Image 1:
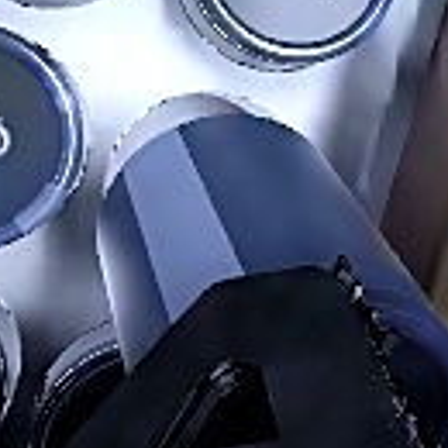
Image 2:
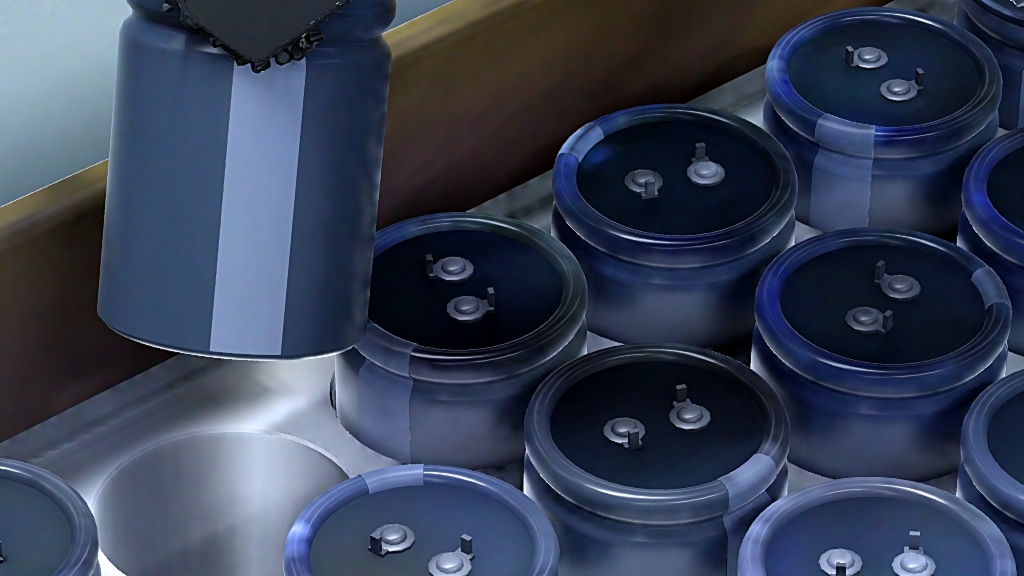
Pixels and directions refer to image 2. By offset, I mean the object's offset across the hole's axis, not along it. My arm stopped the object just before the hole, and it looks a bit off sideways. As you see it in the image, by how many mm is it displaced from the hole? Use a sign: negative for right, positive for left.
-2 mm
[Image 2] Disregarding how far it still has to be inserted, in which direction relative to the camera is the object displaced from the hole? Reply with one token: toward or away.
toward
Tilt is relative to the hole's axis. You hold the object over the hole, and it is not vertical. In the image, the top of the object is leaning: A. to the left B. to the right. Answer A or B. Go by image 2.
B
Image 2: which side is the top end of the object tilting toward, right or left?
right
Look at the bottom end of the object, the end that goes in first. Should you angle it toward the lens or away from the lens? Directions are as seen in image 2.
away
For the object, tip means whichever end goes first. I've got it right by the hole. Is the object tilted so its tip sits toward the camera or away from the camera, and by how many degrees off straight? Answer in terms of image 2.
Tip toward the camera, 23°
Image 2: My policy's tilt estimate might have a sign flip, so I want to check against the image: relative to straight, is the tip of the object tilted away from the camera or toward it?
The tip is tilted toward the camera.
